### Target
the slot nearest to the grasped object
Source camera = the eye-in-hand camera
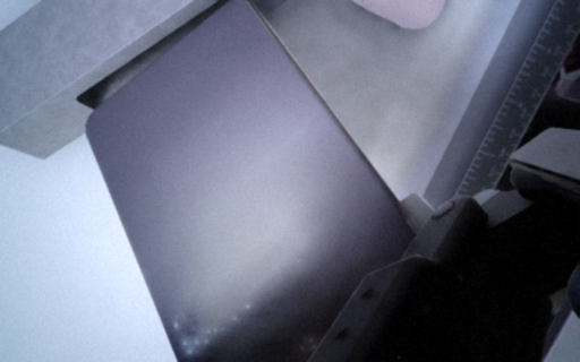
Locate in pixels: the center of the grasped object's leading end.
x=167, y=64
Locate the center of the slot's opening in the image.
x=163, y=53
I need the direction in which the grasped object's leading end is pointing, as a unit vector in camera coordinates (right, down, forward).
[-0.46, -0.74, 0.49]
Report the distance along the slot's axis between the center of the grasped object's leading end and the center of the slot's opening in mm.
8.5 mm
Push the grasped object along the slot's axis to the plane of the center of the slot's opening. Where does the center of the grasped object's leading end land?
x=161, y=47
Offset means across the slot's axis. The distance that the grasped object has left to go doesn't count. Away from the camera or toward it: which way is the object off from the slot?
toward
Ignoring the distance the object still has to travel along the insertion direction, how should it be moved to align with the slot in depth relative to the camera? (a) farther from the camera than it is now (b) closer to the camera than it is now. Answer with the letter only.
a
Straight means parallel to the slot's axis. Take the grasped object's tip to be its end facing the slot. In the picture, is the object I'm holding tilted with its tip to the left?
Yes
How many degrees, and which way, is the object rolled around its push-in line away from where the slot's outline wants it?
2° clockwise.
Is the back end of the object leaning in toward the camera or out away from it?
toward
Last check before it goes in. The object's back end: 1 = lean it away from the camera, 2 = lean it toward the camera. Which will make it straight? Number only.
1
